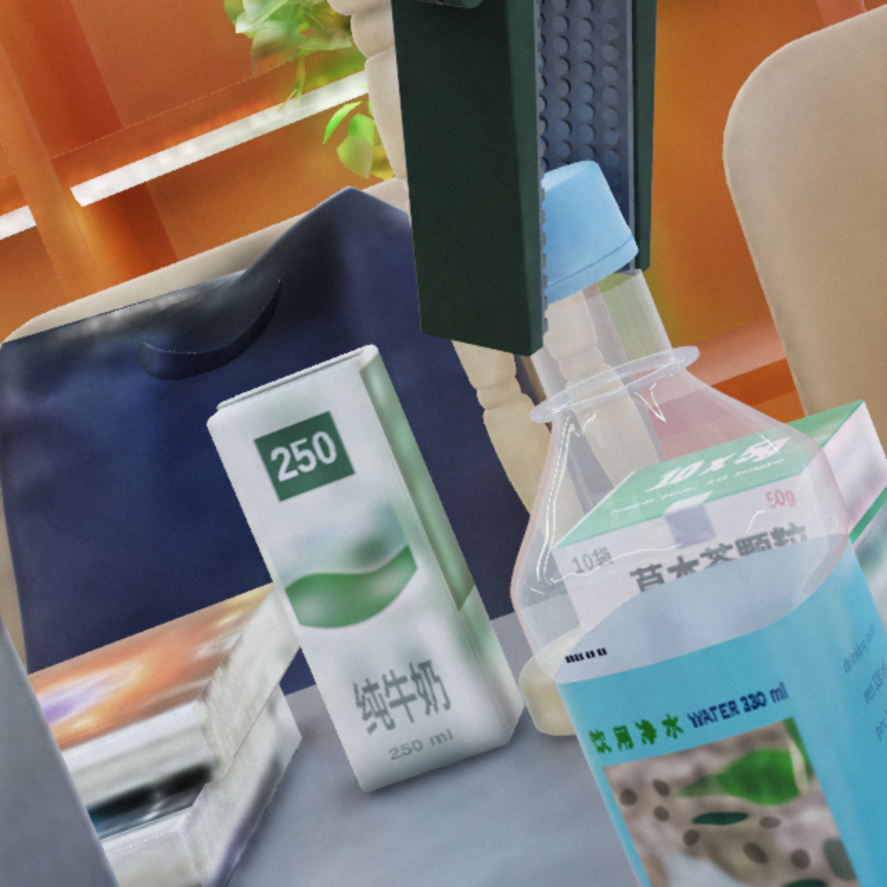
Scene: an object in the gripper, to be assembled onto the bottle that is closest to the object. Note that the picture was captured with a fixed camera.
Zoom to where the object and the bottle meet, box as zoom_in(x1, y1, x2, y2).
zoom_in(400, 160, 740, 500)
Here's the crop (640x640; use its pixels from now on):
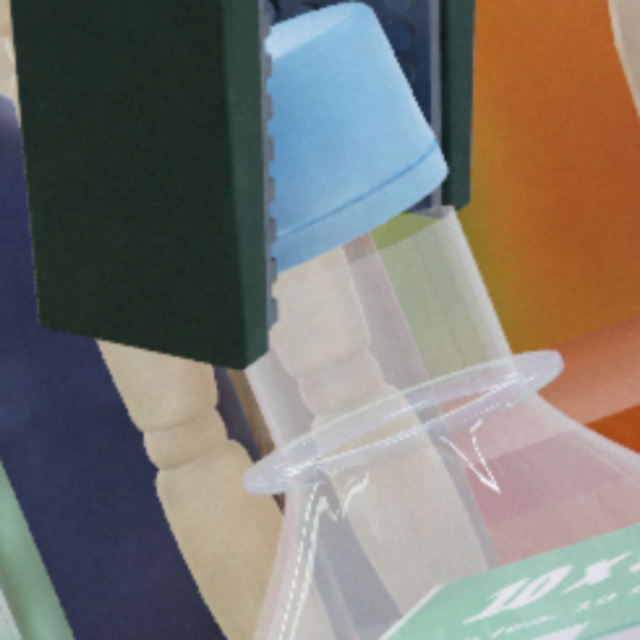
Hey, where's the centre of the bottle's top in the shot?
(399, 414)
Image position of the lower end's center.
(303, 237)
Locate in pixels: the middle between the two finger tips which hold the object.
(258, 235)
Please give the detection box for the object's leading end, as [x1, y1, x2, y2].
[157, 167, 449, 307]
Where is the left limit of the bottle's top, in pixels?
(239, 478)
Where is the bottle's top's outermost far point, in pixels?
(389, 392)
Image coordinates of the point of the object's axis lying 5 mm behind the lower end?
(282, 191)
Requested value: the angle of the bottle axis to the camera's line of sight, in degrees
82°
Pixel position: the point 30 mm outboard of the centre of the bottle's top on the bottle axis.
(285, 132)
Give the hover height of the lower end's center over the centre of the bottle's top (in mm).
19.5 mm
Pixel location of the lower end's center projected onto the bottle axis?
(325, 231)
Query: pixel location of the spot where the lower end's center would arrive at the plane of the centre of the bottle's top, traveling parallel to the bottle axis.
(376, 418)
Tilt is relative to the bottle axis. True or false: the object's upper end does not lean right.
true
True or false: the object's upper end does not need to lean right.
false
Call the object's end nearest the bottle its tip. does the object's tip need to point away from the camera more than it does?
no
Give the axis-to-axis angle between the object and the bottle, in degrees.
4°
